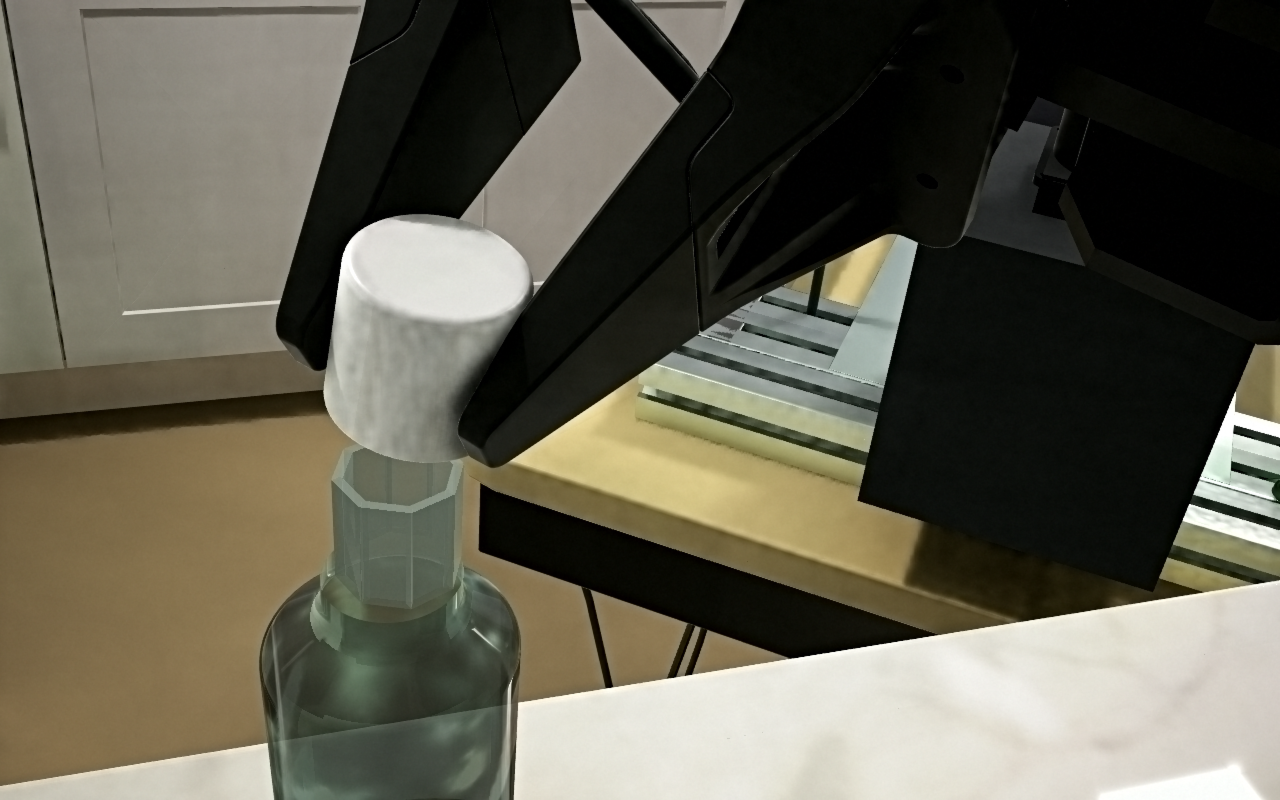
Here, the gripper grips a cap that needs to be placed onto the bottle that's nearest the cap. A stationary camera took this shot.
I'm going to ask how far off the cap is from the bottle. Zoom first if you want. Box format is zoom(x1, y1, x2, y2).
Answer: zoom(140, 160, 690, 710)
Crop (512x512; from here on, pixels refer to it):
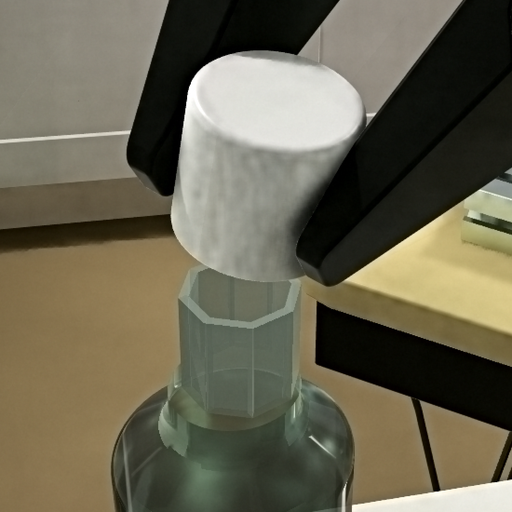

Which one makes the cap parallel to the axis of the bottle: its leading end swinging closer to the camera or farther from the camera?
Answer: closer

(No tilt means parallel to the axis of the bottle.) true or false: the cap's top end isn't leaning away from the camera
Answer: true

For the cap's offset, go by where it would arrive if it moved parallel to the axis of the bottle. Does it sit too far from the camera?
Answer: No.

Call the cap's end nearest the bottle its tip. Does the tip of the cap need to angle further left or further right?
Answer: Further right

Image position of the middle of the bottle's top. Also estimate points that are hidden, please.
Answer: (240, 289)

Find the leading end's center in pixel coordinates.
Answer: (257, 224)

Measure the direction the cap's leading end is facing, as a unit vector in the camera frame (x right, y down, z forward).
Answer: [-0.23, 0.75, 0.62]

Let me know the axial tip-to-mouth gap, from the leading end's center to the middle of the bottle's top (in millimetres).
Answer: 16.7 mm

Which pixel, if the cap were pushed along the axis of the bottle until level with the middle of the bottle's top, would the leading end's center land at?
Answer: (257, 319)
